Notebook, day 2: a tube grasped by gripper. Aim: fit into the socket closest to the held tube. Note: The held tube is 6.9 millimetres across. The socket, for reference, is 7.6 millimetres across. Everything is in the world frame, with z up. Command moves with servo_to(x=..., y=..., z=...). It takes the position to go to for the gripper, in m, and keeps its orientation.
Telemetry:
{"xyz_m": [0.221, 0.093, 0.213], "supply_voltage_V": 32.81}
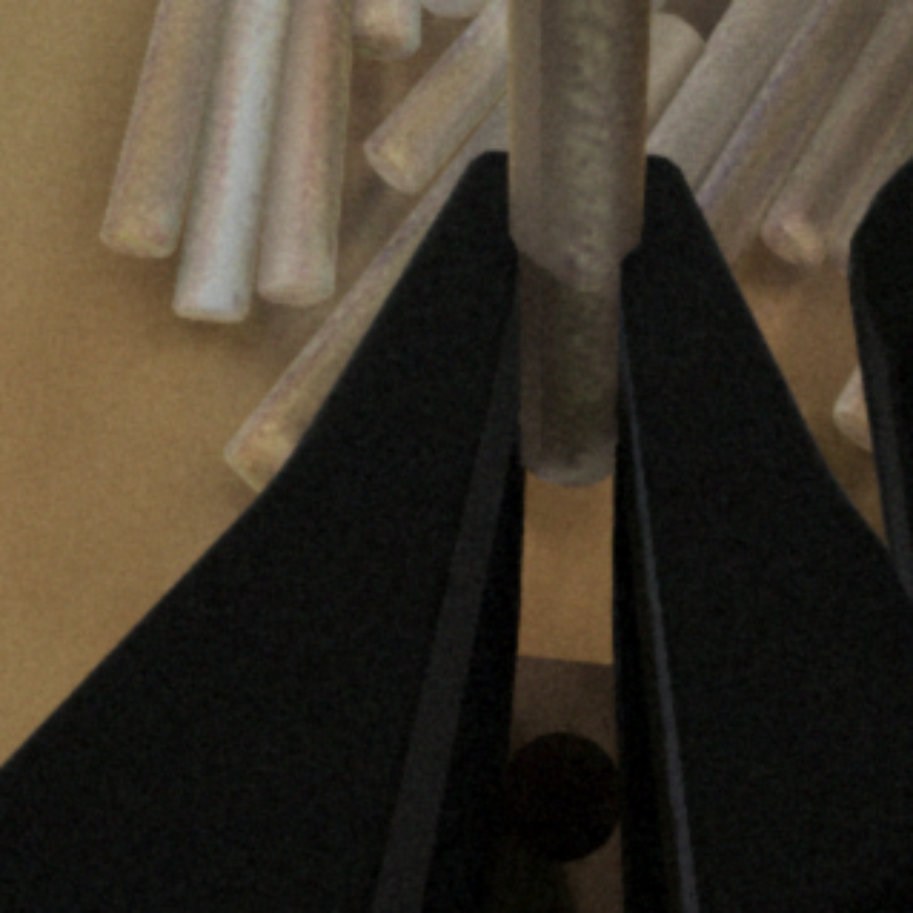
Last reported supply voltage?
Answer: 32.81 V
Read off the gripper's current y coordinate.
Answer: 0.093
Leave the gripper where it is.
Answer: servo_to(x=0.221, y=0.093, z=0.213)
